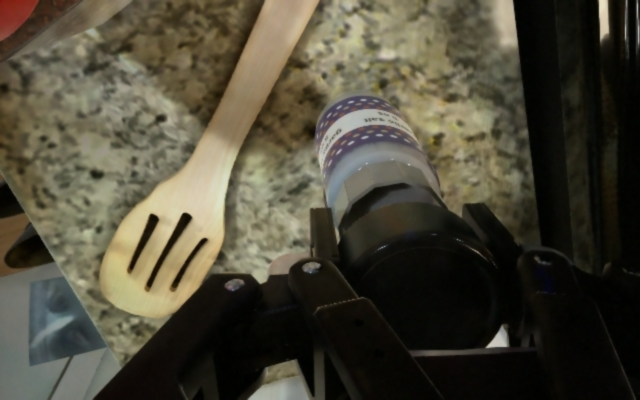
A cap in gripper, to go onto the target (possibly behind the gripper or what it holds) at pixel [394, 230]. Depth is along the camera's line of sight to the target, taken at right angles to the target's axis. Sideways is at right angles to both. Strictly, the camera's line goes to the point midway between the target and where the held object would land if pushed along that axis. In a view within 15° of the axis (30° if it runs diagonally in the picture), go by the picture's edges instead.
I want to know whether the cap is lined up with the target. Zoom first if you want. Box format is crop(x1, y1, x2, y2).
crop(260, 110, 510, 360)
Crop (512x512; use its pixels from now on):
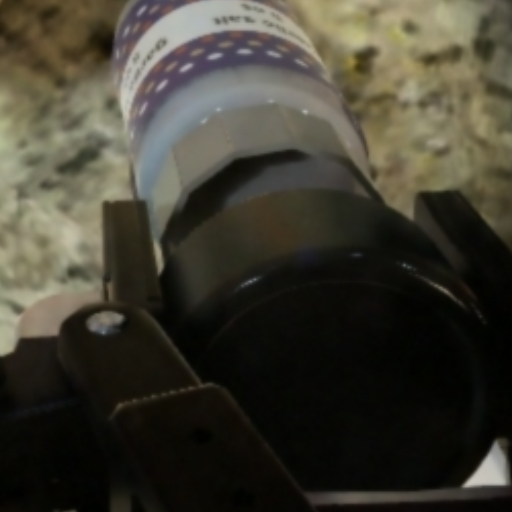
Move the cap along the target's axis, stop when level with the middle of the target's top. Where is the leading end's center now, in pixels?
(265, 233)
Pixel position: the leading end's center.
(299, 325)
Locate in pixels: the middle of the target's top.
(274, 247)
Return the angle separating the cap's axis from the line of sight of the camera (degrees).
33°
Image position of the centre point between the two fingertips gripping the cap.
(276, 246)
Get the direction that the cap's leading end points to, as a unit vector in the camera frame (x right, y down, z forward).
[-0.04, -0.39, 0.92]
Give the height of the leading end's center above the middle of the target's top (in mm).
27.8 mm
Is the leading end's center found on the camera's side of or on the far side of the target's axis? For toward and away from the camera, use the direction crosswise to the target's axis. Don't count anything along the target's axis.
Camera's side
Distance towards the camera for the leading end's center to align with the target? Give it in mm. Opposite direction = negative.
-3.2
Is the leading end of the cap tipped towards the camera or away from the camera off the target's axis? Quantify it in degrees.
Away, 3°
